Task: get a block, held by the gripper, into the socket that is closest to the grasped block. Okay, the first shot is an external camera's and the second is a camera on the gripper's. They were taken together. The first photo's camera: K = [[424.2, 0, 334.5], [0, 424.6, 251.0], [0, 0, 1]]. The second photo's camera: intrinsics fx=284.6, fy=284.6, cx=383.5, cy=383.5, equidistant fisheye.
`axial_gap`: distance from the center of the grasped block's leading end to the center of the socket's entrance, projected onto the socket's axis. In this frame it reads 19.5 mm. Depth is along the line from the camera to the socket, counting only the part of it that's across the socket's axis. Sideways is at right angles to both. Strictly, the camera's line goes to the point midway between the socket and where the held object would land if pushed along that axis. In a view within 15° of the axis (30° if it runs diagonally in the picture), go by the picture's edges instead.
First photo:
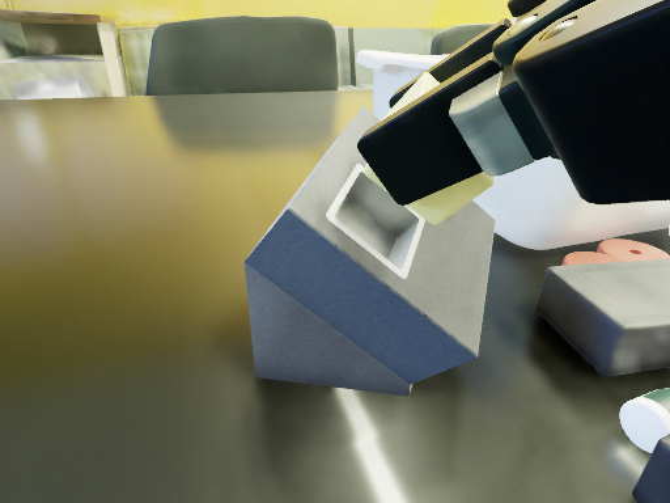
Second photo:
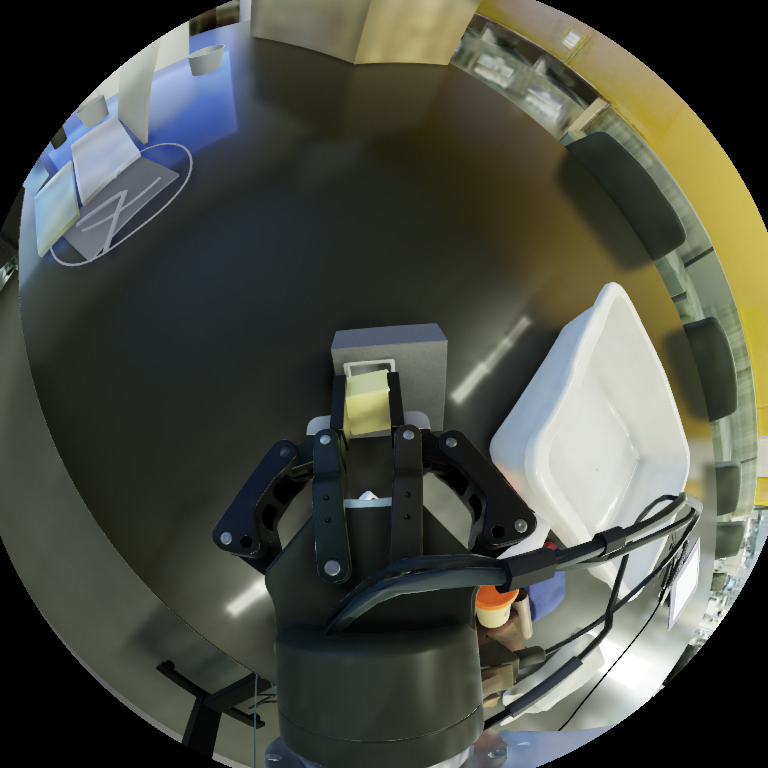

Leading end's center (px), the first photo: [405, 173]
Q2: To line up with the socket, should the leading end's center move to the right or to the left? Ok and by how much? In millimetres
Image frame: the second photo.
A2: Right, 0.7 mm
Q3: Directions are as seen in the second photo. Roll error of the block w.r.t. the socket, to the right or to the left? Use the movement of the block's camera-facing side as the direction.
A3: Left
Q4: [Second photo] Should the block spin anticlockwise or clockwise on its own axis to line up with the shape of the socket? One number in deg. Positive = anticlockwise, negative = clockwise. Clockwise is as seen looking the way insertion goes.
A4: -8
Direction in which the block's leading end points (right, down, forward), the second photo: [-0.04, -0.54, 0.84]
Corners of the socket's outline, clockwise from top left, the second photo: [347, 366], [390, 362], [393, 397], [352, 401]
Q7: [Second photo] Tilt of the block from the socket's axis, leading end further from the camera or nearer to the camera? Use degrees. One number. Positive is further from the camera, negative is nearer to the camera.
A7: -1
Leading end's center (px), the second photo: [369, 391]
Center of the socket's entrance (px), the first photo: [380, 217]
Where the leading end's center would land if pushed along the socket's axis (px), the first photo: [367, 208]
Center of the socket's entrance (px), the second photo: [371, 382]
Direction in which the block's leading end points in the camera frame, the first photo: [-0.55, 0.46, 0.70]
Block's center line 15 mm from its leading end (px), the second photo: [369, 406]
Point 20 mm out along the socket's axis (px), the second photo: [371, 399]
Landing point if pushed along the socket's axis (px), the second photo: [369, 375]
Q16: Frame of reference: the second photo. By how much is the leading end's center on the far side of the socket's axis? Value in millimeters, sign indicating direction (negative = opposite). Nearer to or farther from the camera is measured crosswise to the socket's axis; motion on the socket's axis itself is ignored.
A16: -5.3
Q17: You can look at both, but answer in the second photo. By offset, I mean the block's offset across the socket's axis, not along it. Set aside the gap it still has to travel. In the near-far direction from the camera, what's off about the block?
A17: It's too near the camera.
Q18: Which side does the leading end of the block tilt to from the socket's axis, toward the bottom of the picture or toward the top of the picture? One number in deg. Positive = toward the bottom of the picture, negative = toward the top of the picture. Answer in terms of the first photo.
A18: -1
